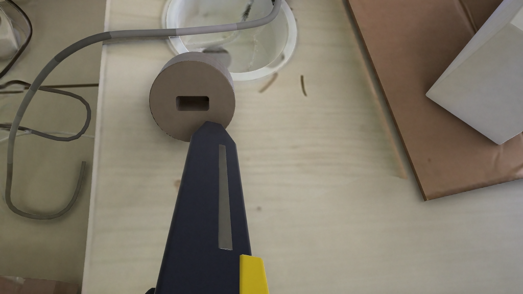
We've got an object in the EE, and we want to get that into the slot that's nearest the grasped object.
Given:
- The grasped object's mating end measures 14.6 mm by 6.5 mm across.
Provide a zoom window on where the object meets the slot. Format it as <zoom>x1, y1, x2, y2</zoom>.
<zoom>130, 60, 270, 200</zoom>
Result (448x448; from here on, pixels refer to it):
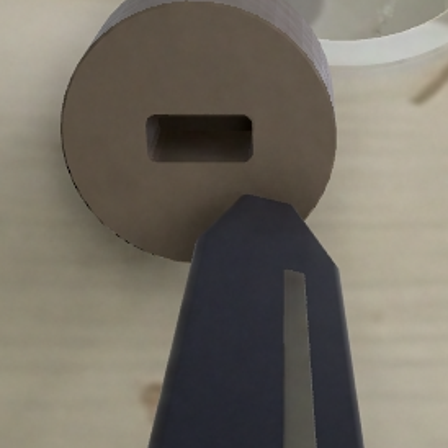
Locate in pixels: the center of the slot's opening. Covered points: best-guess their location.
(199, 138)
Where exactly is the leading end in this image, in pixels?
(266, 206)
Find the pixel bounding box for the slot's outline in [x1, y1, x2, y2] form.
[145, 114, 253, 162]
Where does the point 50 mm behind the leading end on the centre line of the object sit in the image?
(259, 365)
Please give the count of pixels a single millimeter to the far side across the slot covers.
6.6
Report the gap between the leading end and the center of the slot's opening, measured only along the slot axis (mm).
5 mm
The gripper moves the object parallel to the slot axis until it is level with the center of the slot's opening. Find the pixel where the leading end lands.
(267, 196)
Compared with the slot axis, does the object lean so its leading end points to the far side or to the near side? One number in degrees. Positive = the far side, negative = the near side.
-1
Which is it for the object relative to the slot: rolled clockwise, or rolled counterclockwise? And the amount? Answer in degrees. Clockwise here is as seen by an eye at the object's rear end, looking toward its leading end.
Clockwise, 15°
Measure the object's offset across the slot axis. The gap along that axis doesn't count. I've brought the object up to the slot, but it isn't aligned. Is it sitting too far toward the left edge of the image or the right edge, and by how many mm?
The right edge, 11 mm
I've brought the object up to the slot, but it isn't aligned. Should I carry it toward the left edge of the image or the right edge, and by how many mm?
The left edge, 11 mm
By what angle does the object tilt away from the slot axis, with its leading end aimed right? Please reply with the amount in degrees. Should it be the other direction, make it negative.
0
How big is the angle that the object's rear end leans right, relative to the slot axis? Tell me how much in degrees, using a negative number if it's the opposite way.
0
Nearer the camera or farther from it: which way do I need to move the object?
Nearer the camera.
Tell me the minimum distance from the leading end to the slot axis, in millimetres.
13 mm
